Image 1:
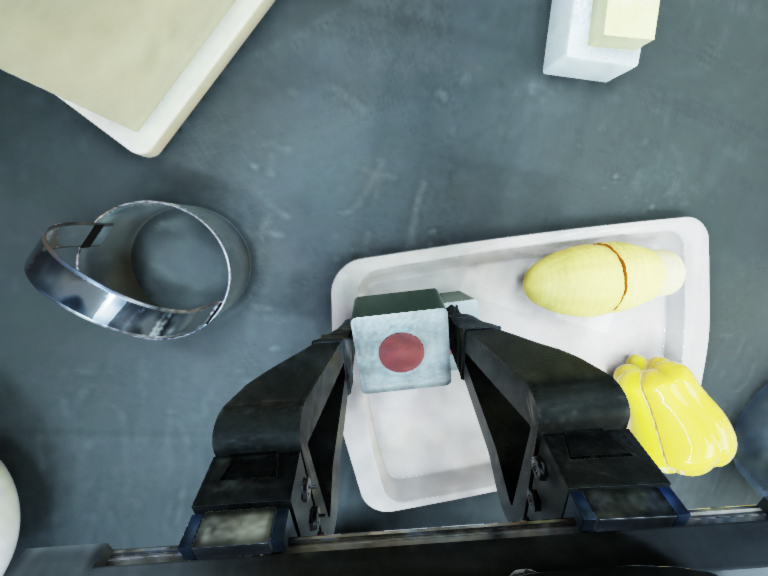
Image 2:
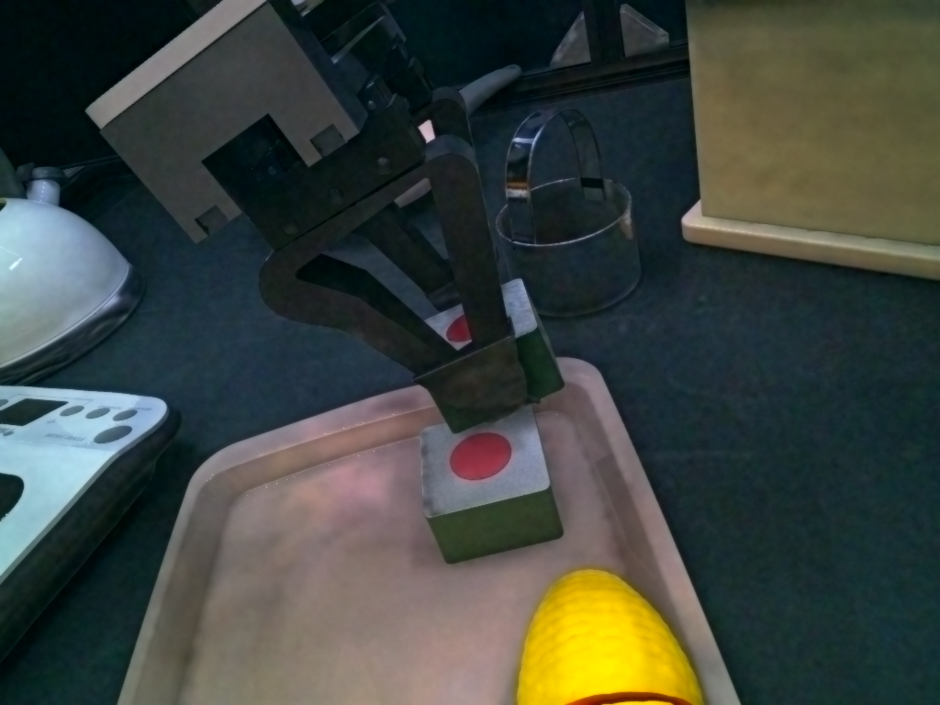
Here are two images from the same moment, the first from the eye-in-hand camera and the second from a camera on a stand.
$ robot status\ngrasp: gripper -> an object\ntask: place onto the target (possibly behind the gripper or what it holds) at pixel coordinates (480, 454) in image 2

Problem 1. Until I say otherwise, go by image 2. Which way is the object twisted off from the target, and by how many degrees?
Counterclockwise, 2°
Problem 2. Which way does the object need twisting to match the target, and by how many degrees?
Clockwise, 2°
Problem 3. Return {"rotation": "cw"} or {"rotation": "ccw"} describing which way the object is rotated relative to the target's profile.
{"rotation": "ccw"}
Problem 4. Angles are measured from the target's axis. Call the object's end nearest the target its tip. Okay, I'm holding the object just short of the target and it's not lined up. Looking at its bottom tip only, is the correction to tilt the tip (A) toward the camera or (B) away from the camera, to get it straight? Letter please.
B
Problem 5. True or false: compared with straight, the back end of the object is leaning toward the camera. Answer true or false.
false
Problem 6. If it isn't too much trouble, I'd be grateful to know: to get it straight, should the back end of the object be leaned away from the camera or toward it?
Toward
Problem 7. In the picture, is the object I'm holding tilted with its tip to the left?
No
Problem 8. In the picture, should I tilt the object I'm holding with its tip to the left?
Yes
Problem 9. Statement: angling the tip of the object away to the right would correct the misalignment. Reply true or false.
false
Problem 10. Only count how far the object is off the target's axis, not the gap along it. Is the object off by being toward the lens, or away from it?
Away from the lens, 22 mm.
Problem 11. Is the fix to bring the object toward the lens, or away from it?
Toward the lens, 22 mm.
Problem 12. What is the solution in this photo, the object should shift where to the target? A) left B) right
A
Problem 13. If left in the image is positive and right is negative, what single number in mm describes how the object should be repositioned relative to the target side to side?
+13 mm
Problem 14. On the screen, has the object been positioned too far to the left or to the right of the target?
It has been positioned too far to the right.
